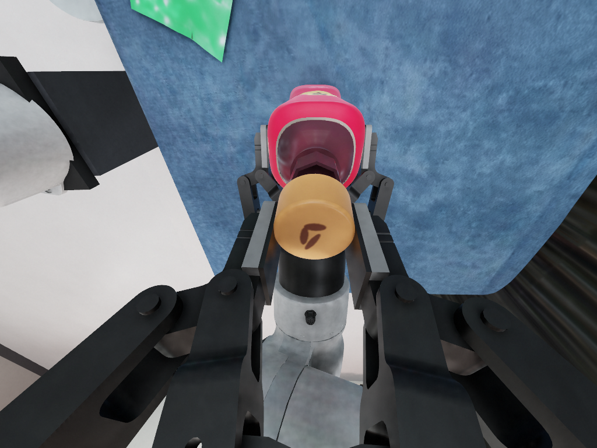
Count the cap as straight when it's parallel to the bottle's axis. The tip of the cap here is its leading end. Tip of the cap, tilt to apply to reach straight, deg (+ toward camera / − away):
-6°
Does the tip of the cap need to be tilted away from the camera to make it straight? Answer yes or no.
yes
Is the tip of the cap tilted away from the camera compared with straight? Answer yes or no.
no
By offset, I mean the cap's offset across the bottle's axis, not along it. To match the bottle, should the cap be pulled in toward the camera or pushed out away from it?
Pulled in
